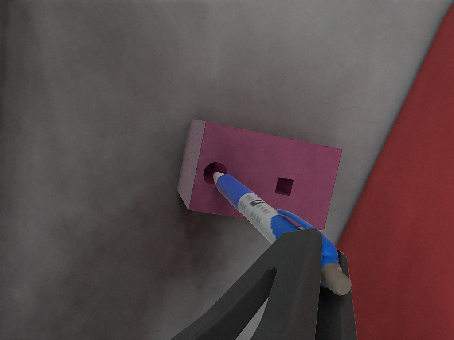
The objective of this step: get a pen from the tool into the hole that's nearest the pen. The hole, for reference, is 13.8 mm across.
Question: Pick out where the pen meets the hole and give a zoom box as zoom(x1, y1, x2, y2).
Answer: zoom(170, 120, 270, 220)
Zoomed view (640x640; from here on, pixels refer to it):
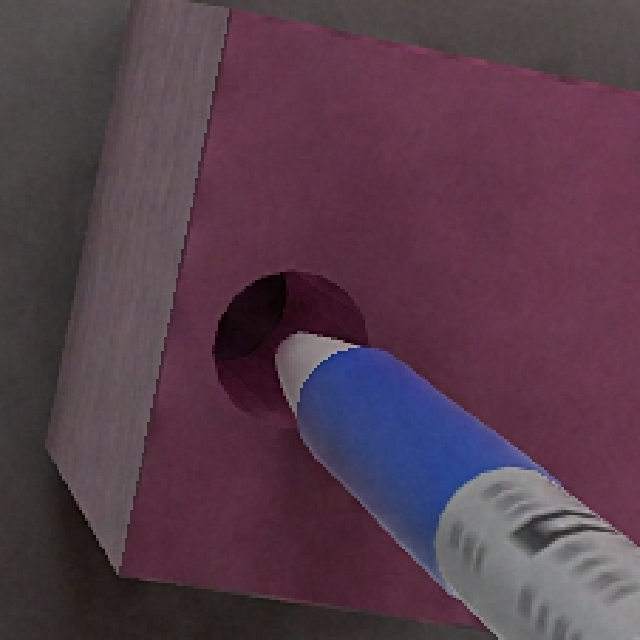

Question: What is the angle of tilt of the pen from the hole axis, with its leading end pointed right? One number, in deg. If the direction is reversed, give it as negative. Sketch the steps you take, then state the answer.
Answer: Leading end at (298, 357)
50 mm back along its center line: (462, 497)
If it were straight, that would be at (440, 467)
The difference has a component of 23.1 px right
At about 14.11 px/mm, that's 23.1 / 14.11 = 1.6 mm
Its back end leans asin(1.6 / 50) = 2° that way, so its leading end points left
=> -2

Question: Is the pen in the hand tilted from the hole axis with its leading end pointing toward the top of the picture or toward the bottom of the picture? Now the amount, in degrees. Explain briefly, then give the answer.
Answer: Leading end at (298, 357)
50 mm back along its center line: (462, 497)
If it were straight, that would be at (440, 467)
The difference has a component of 31.5 px toward the bottom of the picture
At about 14.27 px/mm, that's 31.5 / 14.27 = 2.2 mm
Its back end leans asin(2.2 / 50) = 3° that way, so its leading end points toward the top of the picture
=> Up, 3 degrees
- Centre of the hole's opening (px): (291, 349)
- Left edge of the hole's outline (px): (212, 352)
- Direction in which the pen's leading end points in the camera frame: [-0.25, -0.18, 0.95]
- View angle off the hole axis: 14 degrees
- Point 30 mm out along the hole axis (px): (366, 407)

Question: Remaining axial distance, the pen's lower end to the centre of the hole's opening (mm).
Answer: Can't tell exactly when looking along the axis: about 0 to 17 mm. A side view would settle it.
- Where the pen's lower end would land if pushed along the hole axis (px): (291, 351)
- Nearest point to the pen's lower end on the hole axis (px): (299, 355)
